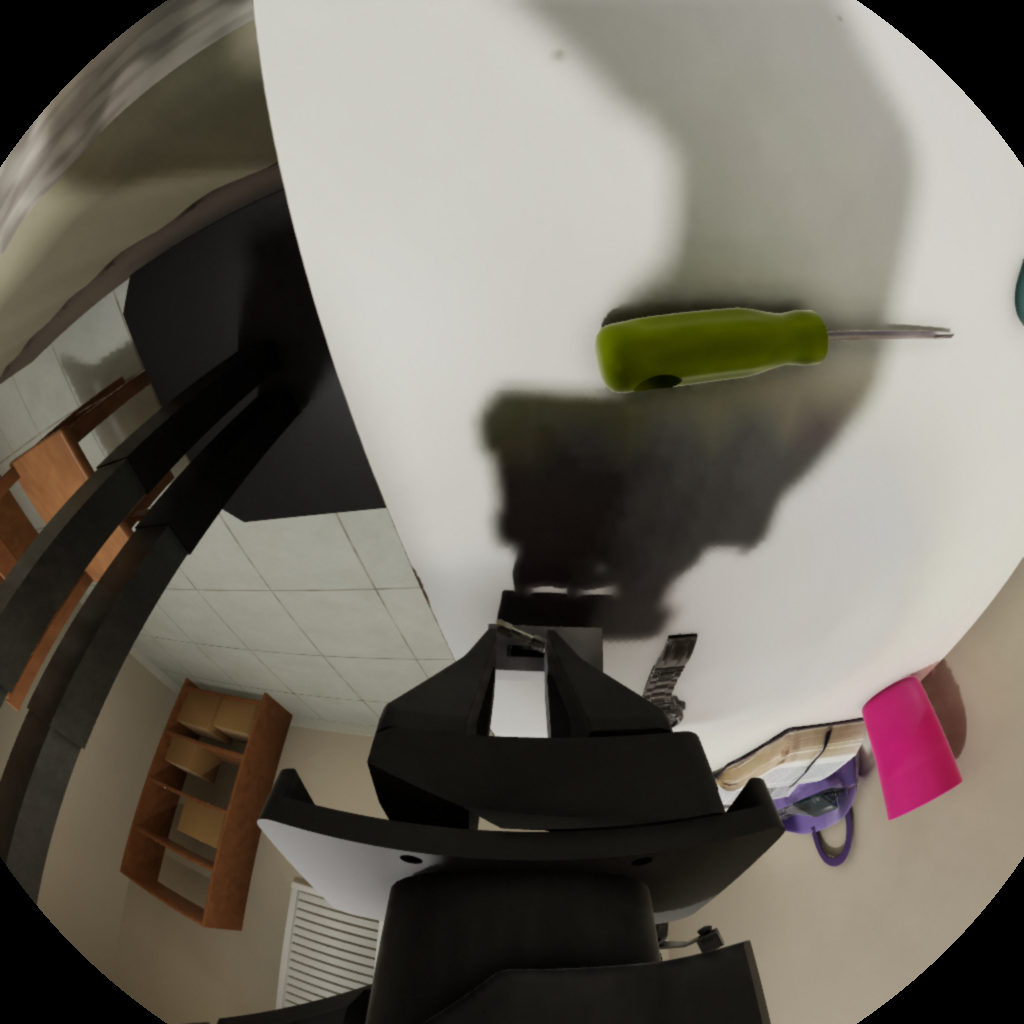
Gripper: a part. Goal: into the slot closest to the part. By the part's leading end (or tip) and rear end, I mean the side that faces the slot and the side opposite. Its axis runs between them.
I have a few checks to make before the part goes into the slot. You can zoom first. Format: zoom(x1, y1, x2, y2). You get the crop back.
zoom(450, 560, 590, 700)
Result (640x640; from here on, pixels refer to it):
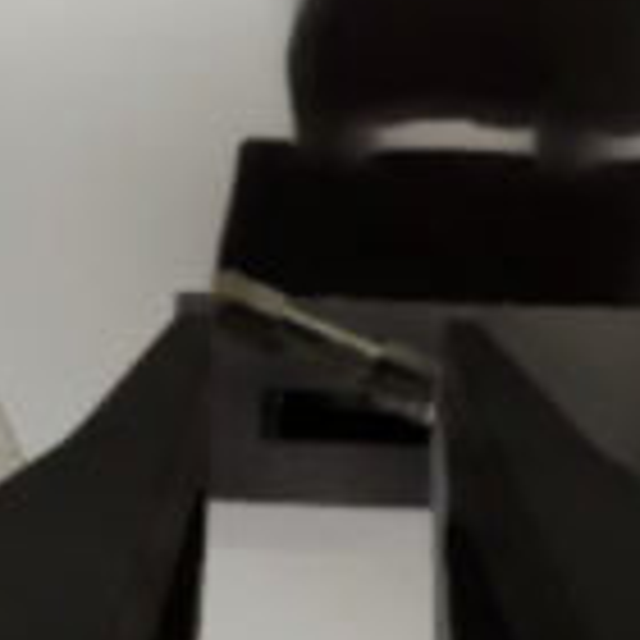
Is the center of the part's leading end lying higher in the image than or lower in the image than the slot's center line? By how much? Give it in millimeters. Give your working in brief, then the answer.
Leading end at [326, 371], slot at [401, 419]
Gap along the axis ≈ 3.6 mm
Pushed straight in, it lands at [324, 381]
Its miss has a component of 38.6 px up in the image
Scale that way ≈ 10.91 px/mm
Offset = 38.6 / 10.91 = 3.5 mm
So: higher, 3.5 mm
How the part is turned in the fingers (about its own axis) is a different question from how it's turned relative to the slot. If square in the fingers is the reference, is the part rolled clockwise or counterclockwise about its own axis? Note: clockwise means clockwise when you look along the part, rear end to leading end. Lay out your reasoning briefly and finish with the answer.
Across its leading end, its midline runs from [219, 324] to [435, 418]
Square in the fingers, that would run from [207, 366] to [444, 375]
So it's rolled about 23° clockwise
So: clockwise
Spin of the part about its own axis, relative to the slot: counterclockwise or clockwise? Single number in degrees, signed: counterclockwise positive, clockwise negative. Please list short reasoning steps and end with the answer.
Across its leading end, its midline runs from [219, 324] to [435, 418]
Matched to the slot, that would run from [207, 365] to [444, 376]
So it's rolled about 23° clockwise
So: -23
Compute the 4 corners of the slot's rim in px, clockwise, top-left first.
[280, 391], [523, 400], [523, 445], [278, 437]
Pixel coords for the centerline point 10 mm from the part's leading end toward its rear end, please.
[332, 330]
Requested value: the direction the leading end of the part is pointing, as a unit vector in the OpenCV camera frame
[-0.03, 0.61, 0.79]
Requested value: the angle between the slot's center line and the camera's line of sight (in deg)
13 degrees
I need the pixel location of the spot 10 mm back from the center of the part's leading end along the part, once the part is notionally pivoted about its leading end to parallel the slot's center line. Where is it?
[332, 343]
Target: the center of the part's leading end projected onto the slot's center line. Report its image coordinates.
[405, 410]
